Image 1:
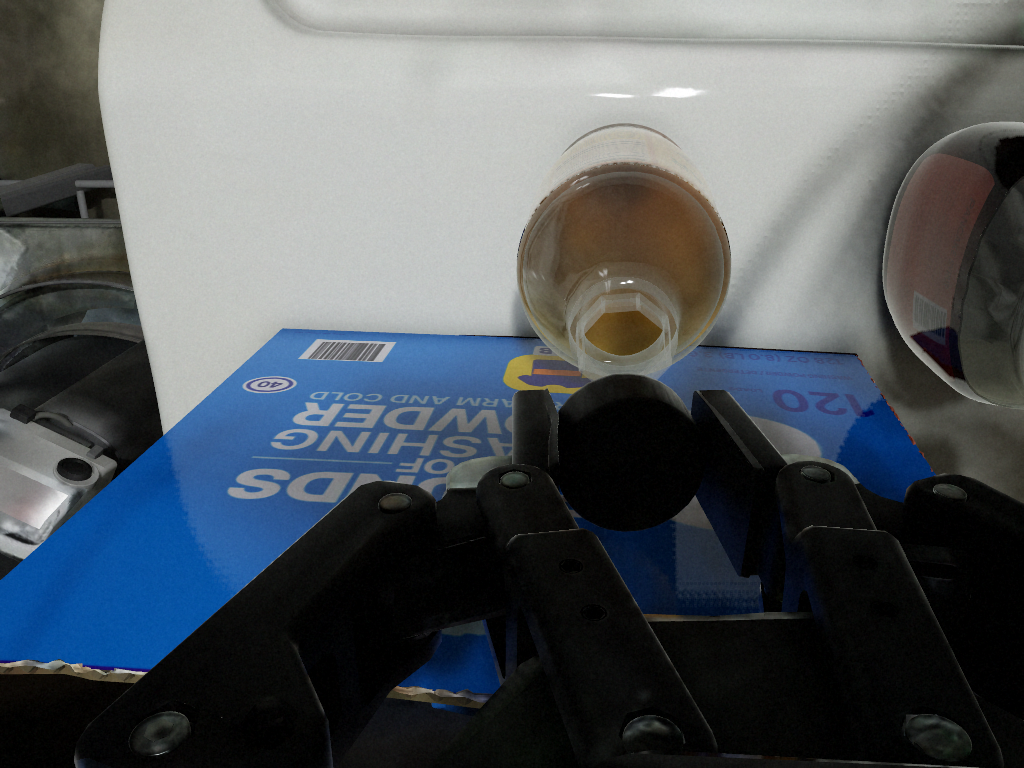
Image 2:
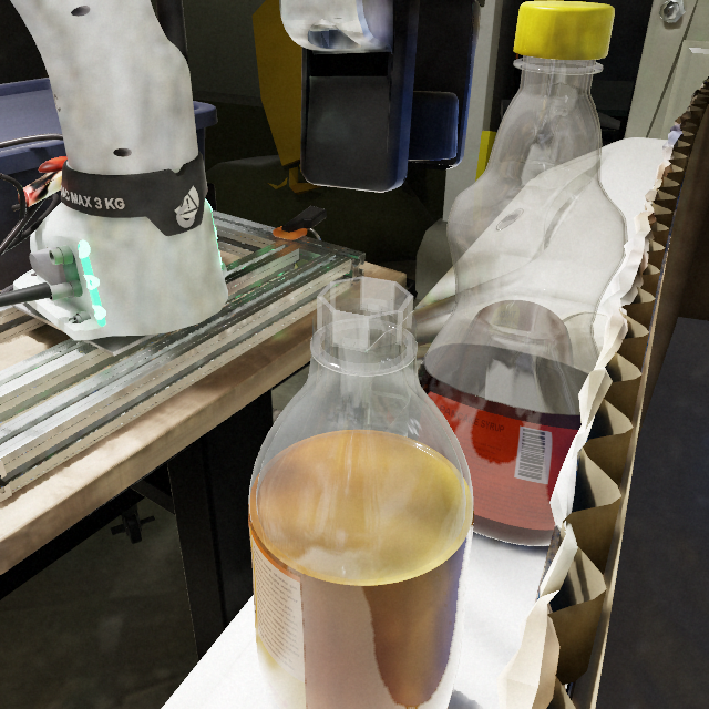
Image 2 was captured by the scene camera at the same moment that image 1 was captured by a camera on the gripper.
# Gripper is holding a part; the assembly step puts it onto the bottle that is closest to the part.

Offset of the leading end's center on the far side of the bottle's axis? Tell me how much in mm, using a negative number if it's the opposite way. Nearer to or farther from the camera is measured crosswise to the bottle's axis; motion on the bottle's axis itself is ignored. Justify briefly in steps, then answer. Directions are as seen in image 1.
Image 1: leading end at (621, 440), bottle at (624, 350)
Image 2: leading end at (389, 154), bottle at (365, 295)
Let g be the gap along the axis, d the offset away from image 1's camera, and s the offset to the right in image 1
s ≈ -0.8 mm
In image 1 it looks 18.6 mm out along the axis: 0.37 g + 0.93 d = 18.6
In image 2 it looks 31.8 mm out along the axis: 0.9 g - 0.16 d + 0.41 s = 31.8
Solving: g = 36.7 mm, d = 5.4 mm
Final answer: 5.4
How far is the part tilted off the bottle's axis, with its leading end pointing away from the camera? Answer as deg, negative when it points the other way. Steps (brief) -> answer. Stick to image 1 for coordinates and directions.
Leading end at (621, 440)
10 mm back along its center line: (630, 461)
If it were straight, that would be at (621, 464)
The difference has a component of 2.2 px towards the camera
At about 4.44 px/mm, that's 2.2 / 4.44 = 0.5 mm
Its tail end leans asin(0.5 / 10) = 3° that way, so its leading end points away from the camera
Final answer: 3
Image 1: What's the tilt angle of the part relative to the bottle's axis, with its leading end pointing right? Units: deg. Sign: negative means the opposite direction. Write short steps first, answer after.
Leading end at (621, 440)
10 mm back along its center line: (630, 461)
If it were straight, that would be at (621, 464)
The difference has a component of 9.0 px right
At about 5.14 px/mm, that's 9.0 / 5.14 = 1.8 mm
Its tail end leans asin(1.8 / 10) = 10° that way, so its leading end points left
Final answer: -10
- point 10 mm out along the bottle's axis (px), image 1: (624, 366)
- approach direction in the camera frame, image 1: [0.12, -0.41, 0.90]
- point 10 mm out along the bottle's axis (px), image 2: (366, 259)
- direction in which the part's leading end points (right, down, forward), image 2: [-0.03, 0.94, 0.35]
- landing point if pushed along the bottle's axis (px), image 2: (384, 300)
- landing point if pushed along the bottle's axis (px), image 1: (621, 370)
